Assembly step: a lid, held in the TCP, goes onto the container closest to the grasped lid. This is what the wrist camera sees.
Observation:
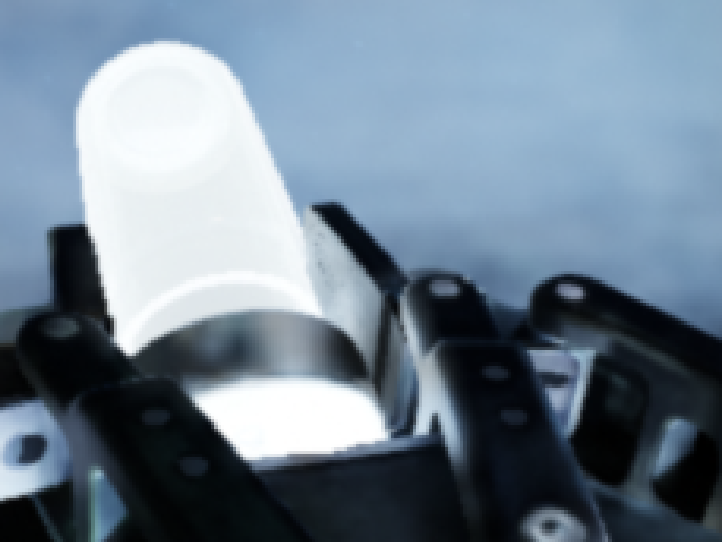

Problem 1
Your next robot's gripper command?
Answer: Tilt the lid's back end 6° toward the camera, pivoting on its leading end. Shift the lid 6.5 mm away from the camera. Then slide it straight on.

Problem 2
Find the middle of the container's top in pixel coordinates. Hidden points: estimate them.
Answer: [222, 355]

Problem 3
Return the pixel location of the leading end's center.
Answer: [231, 401]

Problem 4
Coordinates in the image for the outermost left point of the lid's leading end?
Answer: [98, 433]

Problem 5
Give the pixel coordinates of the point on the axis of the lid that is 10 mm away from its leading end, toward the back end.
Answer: [243, 452]

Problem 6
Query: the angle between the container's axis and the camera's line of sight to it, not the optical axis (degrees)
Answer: 45

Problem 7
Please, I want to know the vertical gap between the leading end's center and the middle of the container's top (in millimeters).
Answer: 16.9

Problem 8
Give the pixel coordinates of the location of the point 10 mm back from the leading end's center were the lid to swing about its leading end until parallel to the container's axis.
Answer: [242, 448]

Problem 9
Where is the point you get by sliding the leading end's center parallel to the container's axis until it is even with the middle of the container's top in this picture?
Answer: [215, 330]

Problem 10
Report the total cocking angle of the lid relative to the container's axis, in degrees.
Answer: 6
